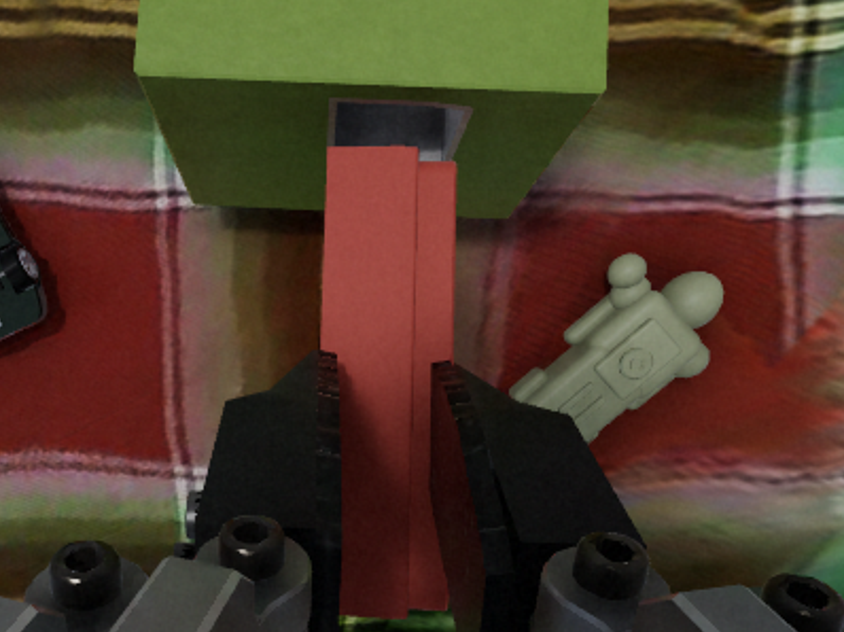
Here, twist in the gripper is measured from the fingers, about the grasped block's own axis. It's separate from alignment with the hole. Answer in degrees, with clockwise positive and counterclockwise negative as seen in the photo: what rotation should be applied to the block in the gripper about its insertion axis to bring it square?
+6°

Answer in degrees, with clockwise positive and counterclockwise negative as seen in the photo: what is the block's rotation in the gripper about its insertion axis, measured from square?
-6°

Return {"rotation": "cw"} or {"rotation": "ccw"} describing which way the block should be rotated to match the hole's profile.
{"rotation": "cw"}

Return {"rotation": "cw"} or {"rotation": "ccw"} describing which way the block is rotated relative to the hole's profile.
{"rotation": "ccw"}

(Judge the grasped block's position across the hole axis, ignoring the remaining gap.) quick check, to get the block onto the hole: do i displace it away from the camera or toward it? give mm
away from the camera, 10.0 mm

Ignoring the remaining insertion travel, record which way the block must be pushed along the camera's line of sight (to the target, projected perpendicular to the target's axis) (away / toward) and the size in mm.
Away, 10.0 mm
